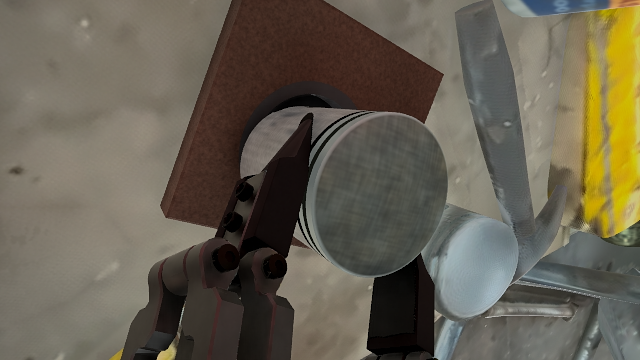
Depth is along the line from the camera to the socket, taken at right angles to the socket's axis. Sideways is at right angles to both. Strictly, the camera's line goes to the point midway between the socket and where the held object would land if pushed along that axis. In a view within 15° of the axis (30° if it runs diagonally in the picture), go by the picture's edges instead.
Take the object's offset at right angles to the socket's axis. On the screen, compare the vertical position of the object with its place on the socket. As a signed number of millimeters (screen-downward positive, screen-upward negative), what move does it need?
-7 mm

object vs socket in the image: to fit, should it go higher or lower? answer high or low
high

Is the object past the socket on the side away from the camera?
No

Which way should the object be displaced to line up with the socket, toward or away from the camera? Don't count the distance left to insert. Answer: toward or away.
away

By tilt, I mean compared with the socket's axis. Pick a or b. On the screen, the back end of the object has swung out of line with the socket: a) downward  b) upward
b

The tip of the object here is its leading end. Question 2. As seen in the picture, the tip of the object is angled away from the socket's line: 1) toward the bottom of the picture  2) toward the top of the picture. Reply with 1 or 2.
1

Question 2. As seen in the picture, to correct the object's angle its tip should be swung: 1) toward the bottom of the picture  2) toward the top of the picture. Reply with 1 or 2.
2
